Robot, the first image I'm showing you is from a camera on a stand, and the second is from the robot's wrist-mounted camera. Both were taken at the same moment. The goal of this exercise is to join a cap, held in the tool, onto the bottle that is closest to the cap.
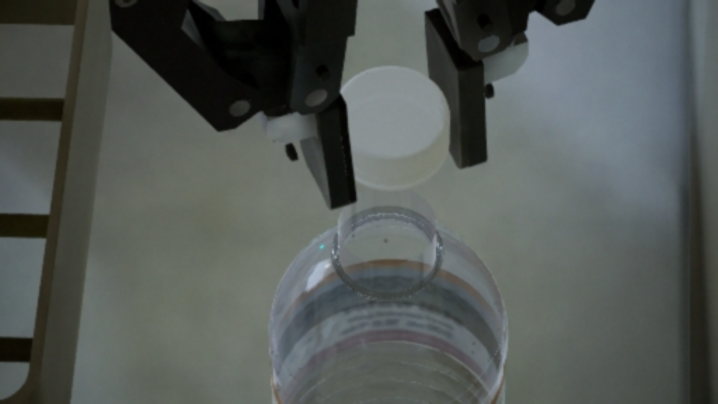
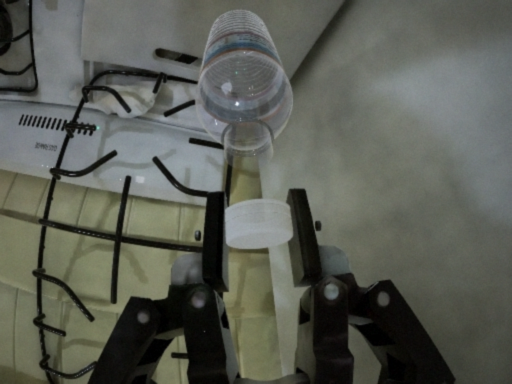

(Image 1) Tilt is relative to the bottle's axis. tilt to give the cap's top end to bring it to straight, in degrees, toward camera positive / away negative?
-5°
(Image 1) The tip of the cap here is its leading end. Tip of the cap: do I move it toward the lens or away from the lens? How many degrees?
Toward the lens, 5°
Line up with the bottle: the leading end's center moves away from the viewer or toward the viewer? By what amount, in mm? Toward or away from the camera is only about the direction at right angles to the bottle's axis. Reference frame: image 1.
0.3 mm toward
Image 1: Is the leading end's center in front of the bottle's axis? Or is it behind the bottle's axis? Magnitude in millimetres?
0.3 mm behind
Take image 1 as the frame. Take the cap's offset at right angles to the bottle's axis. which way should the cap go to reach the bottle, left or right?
left
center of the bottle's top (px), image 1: (387, 248)
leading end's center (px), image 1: (389, 140)
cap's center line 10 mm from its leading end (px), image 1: (391, 117)
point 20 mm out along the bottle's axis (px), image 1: (387, 200)
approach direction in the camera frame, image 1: [0.01, 0.60, 0.80]
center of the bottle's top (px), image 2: (247, 140)
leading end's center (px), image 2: (256, 213)
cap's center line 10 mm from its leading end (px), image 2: (258, 236)
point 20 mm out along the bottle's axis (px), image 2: (250, 169)
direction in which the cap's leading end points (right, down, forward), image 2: [-0.10, -0.89, 0.45]
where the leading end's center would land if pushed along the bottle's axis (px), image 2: (249, 139)
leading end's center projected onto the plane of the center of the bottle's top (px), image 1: (390, 247)
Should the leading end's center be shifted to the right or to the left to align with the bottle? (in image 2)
left
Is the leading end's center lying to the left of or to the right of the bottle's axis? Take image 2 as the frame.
right
